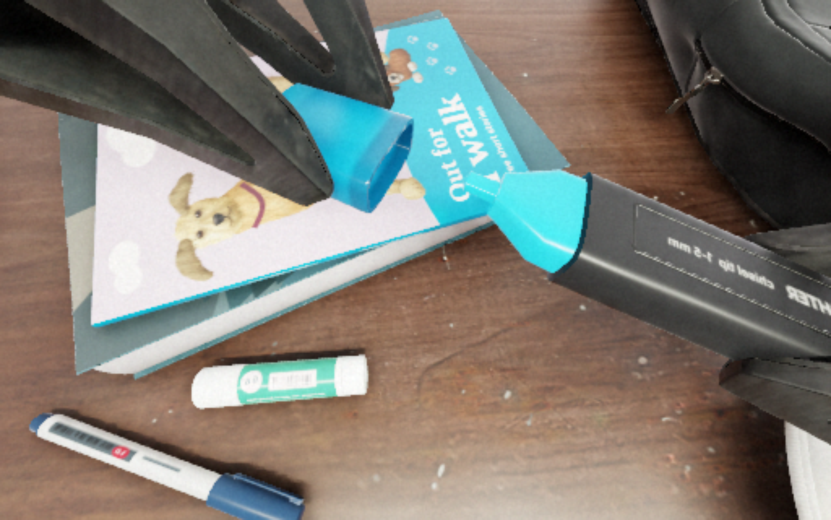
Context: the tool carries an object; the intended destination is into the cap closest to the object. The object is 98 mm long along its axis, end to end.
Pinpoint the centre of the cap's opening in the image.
(392, 165)

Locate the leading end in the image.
(463, 178)

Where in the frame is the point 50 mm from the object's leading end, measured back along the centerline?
(673, 270)

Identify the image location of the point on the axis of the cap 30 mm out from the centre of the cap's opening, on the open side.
(510, 209)

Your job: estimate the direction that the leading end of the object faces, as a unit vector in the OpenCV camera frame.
[-0.91, -0.41, 0.03]

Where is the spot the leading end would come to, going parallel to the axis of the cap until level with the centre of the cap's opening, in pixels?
(391, 152)

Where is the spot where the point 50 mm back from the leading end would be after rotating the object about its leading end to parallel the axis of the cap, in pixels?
(693, 263)

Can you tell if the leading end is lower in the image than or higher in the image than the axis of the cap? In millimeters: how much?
higher, 3 mm

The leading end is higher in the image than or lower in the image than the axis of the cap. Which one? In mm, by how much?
higher, 3 mm

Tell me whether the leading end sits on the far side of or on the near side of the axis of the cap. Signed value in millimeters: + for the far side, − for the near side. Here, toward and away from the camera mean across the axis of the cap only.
-4

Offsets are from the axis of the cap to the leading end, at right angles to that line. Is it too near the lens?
Yes

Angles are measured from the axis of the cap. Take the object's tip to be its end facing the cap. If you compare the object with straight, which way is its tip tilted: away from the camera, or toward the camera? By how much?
Toward the camera, 5 degrees

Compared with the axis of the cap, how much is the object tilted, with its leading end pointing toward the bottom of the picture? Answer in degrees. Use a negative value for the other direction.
-3

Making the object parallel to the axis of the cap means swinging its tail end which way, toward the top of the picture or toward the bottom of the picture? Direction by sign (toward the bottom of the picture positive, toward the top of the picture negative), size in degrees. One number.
-3
